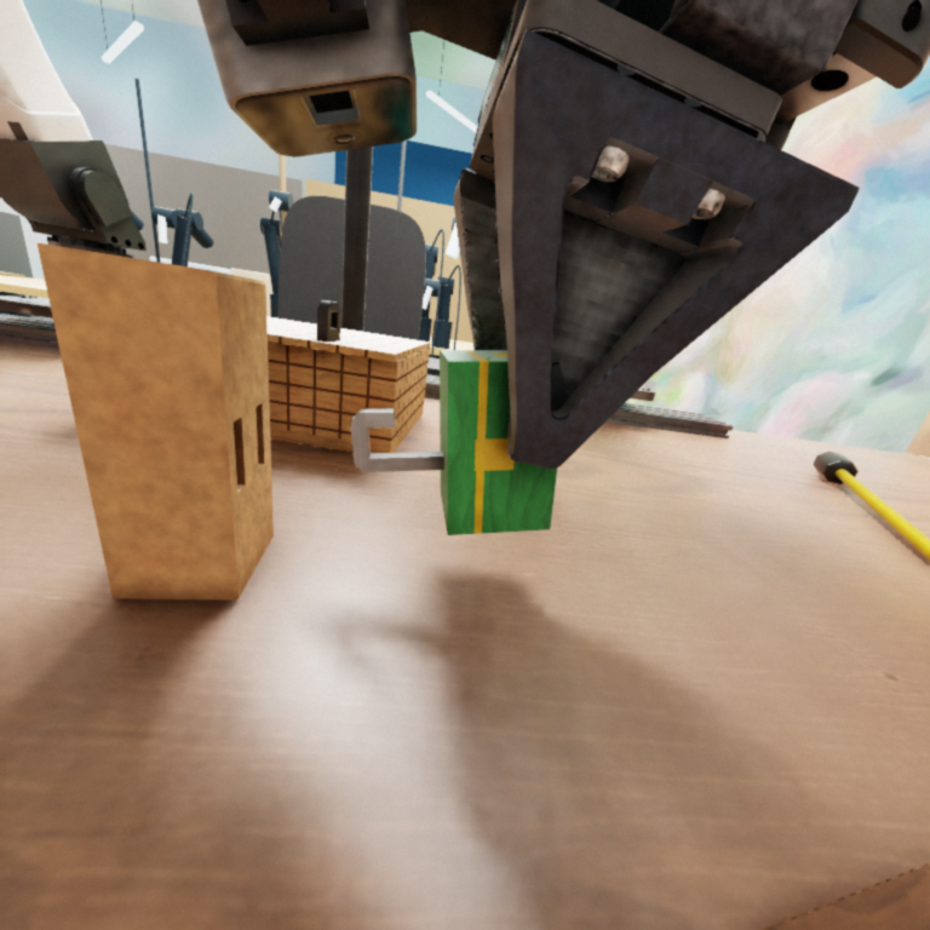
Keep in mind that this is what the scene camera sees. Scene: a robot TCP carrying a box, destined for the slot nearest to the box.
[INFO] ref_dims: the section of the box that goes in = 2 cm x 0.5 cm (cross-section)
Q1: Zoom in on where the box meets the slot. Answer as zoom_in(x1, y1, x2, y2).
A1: zoom_in(190, 270, 600, 680)
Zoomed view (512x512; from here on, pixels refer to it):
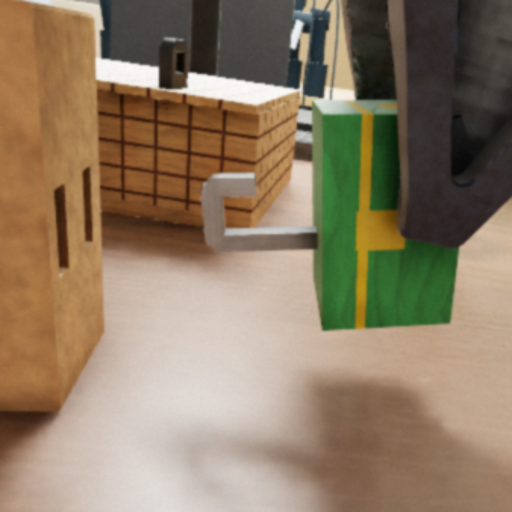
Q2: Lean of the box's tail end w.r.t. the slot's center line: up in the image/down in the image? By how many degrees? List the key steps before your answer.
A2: Leading end at (203,213)
30 mm back along its center line: (320,211)
If it were straight, that would be at (319,224)
The difference has a component of 12.9 px up in the image
At about 3.75 px/mm, that's 12.9 / 3.75 = 3.4 mm
Its tail end leans asin(3.4 / 30) = 7° that way, so its leading end points down in the image
Answer: up, 7 degrees
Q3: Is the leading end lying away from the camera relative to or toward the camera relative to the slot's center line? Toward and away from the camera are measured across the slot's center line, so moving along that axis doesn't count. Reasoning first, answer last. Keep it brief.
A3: Leading end at (203,213), slot at (87,207)
Gap along the axis ≈ 29.3 mm
Pushed straight in, it lands at (80,202)
Its miss has a component of 8.0 px toward the camera
Scale that way ≈ 1.34 px/mm
Offset = 8.0 / 1.34 = 6.0 mm
Answer: toward
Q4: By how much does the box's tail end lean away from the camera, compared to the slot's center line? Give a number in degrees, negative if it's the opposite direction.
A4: -4
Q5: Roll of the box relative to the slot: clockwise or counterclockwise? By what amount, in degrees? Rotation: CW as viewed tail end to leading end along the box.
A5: 0 degrees
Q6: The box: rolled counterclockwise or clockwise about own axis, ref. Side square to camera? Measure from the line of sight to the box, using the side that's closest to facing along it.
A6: counterclockwise
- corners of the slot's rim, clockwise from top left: (82,170), (90,165), (92,241), (85,249)
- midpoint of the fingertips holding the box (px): (401,201)
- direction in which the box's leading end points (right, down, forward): [-0.99, 0.03, -0.13]
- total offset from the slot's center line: 6.0 mm
